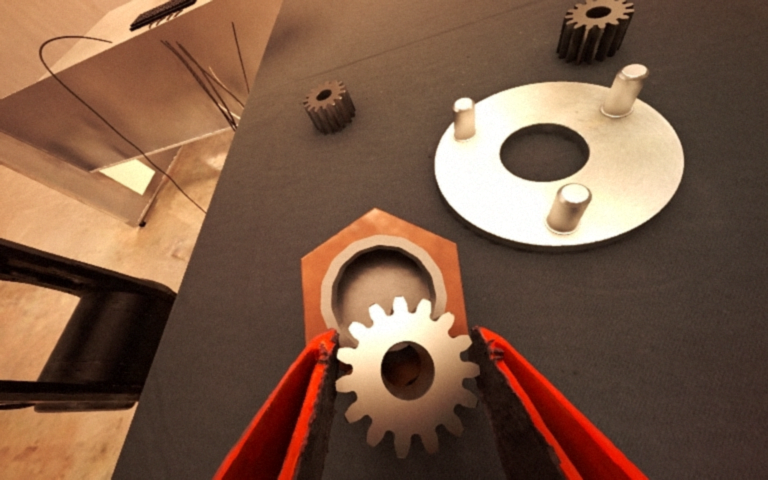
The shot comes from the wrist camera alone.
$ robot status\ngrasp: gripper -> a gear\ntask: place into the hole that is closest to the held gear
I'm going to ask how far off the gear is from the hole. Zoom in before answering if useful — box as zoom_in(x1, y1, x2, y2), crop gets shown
zoom_in(150, 90, 540, 480)
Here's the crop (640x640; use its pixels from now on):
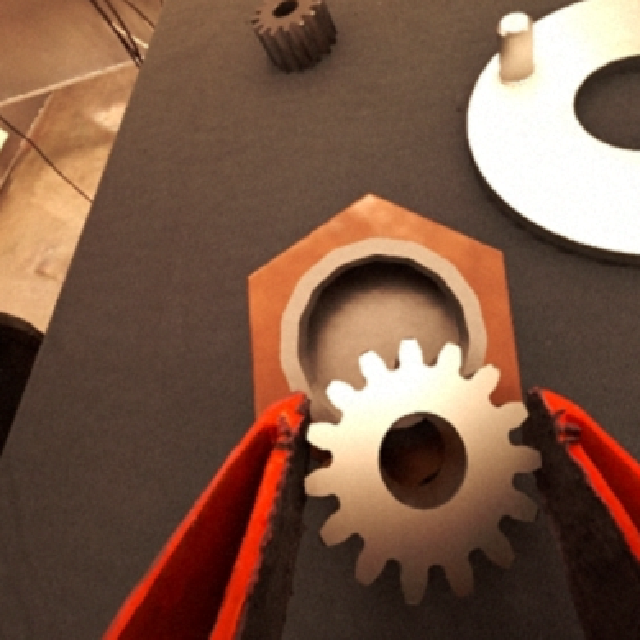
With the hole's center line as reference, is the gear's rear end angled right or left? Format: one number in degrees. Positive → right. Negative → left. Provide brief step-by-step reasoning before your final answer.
Leading end at (412, 450)
20 mm back along its center line: (420, 456)
If it were straight, that would be at (419, 482)
The difference has a component of 0.6 px right
At about 5.4 px/mm, that's 0.6 / 5.4 = 0.1 mm
Its rear end leans asin(0.1 / 20) = 0° that way
Answer: 0
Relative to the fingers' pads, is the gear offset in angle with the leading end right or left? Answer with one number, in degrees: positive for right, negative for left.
-1
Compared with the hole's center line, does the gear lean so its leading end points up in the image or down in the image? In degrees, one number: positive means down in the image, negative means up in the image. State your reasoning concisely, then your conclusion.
Leading end at (412, 450)
20 mm back along its center line: (420, 456)
If it were straight, that would be at (419, 482)
The difference has a component of 25.4 px up in the image
At about 5.72 px/mm, that's 25.4 / 5.72 = 4.4 mm
Its rear end leans asin(4.4 / 20) = 13° that way, so its leading end points down in the image
Answer: 13
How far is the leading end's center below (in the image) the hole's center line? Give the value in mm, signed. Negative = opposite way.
24.1
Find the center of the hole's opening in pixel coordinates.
(383, 340)
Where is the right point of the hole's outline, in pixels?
(469, 339)
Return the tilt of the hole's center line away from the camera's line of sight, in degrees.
4 degrees
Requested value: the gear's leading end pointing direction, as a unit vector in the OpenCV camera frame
[-0.02, 0.35, 0.94]
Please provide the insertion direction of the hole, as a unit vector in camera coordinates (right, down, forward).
[-0.01, 0.14, 0.99]
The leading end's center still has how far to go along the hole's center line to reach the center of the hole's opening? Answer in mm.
Hard to tell from nearly end-on: about 3 to 15 mm. A look from the side would help.
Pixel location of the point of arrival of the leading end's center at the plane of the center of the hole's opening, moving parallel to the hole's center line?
(409, 441)
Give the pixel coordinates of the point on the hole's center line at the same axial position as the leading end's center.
(383, 341)
